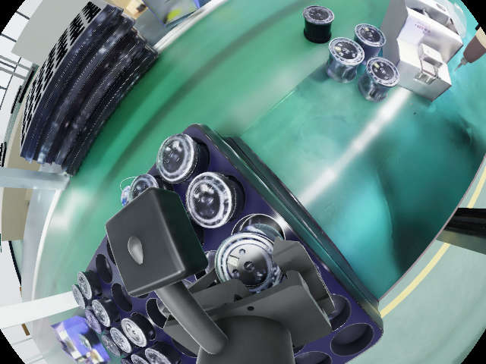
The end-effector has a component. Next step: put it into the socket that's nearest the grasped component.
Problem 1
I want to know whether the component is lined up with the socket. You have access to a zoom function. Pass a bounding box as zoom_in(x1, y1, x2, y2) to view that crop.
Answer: zoom_in(220, 190, 340, 310)
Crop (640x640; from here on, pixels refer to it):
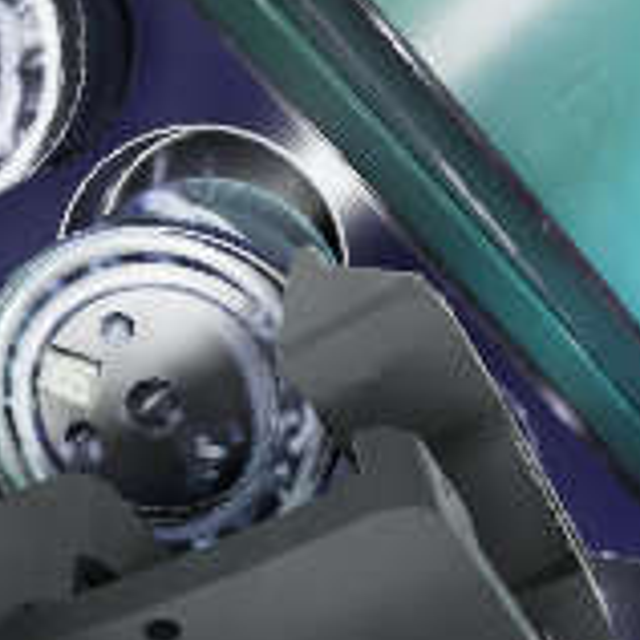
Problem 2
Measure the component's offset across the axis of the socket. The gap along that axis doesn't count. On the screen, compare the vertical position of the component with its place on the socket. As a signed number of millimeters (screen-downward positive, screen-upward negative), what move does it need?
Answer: -10 mm
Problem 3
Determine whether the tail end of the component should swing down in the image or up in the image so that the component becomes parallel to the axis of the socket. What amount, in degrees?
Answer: down, 1°
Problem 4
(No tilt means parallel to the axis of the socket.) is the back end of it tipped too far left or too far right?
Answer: right
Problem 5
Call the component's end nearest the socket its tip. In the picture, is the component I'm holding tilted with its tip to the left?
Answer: Yes
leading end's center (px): (206, 314)
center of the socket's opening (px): (197, 269)
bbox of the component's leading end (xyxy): [70, 177, 347, 443]
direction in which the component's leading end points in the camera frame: [0.22, 0.09, 0.97]
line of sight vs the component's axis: 17°
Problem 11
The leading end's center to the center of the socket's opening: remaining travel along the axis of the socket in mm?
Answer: Can't tell exactly from this far: about 0 to 24 mm. A closer look would help.
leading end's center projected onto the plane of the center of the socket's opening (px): (211, 307)
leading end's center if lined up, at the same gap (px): (192, 275)
